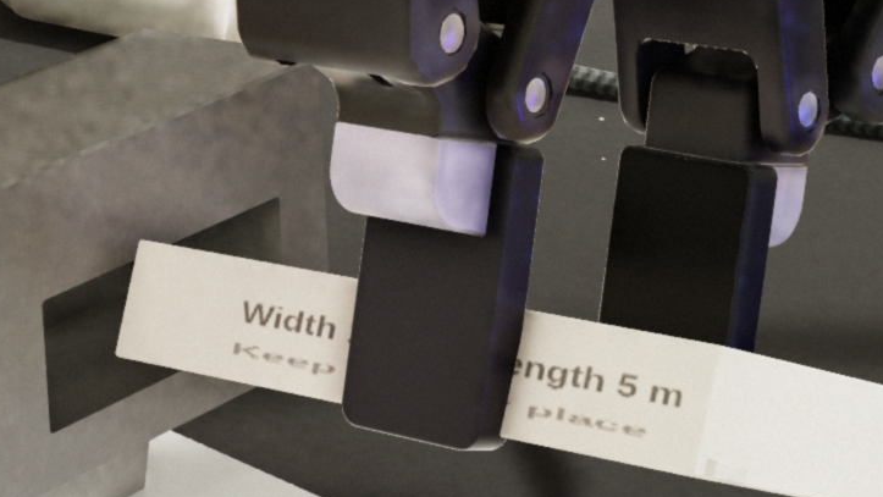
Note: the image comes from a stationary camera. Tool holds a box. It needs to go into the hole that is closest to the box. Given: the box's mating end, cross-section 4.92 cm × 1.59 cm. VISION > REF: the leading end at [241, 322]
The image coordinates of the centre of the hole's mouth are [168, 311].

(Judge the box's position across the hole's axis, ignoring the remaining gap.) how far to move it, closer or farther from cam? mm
closer, 8.7 mm
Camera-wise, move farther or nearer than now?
Nearer
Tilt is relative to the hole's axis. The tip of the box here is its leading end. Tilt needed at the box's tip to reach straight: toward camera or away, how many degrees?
Toward, 4°
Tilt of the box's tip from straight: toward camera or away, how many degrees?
Away, 4°
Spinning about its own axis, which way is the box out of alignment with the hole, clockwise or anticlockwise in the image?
It's out clockwise.
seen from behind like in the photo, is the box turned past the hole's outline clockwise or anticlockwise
clockwise
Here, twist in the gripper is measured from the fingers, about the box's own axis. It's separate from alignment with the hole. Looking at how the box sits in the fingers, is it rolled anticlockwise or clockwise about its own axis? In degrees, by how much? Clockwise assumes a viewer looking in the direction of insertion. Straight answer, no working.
clockwise, 7°
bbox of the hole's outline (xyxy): [41, 195, 285, 434]
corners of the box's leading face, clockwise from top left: [137, 238], [360, 290], [338, 399], [113, 355]
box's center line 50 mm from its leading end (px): [533, 379]
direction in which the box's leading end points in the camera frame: [-0.76, -0.12, 0.64]
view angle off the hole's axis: 53°
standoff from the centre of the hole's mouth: 0.61 cm
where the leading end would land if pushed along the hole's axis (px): [206, 315]
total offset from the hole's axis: 0.87 cm
